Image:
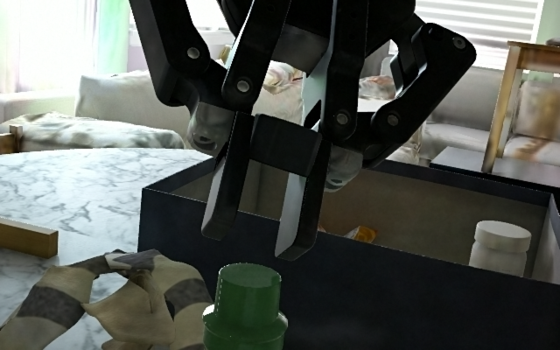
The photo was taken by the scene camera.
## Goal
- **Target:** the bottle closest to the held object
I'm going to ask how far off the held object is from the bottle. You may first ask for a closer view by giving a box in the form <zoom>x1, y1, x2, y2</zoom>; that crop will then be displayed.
<zoom>160, 90, 420, 350</zoom>
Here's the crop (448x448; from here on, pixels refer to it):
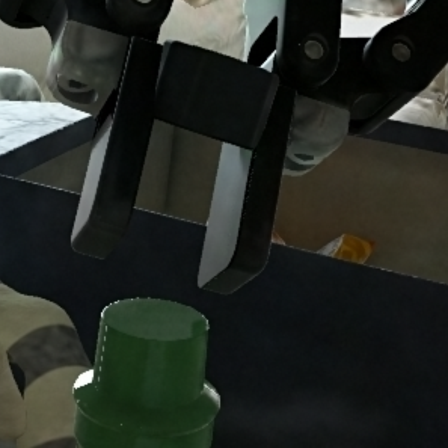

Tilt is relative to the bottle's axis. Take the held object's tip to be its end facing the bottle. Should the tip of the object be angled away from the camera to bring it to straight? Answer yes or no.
yes

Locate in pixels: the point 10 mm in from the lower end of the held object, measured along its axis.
(215, 82)

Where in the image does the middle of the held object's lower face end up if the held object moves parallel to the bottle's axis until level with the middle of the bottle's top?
(179, 301)

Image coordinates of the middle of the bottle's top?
(155, 318)

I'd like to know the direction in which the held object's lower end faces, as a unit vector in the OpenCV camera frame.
[-0.32, 0.95, 0.02]

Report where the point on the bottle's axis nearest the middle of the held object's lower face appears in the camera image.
(175, 143)

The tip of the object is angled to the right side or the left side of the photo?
It is angled to the left side.

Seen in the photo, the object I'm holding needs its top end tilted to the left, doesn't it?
Yes

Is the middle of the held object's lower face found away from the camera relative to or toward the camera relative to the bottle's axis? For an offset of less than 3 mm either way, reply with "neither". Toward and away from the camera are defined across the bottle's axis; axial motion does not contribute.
Away

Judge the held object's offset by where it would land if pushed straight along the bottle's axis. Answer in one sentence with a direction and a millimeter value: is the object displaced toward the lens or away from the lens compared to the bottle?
It is displaced 10.0 mm away from the lens.

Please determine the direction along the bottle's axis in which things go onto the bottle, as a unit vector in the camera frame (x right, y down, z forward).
[-0.12, 0.96, 0.24]

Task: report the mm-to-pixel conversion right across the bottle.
5.4

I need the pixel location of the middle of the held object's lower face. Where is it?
(198, 132)
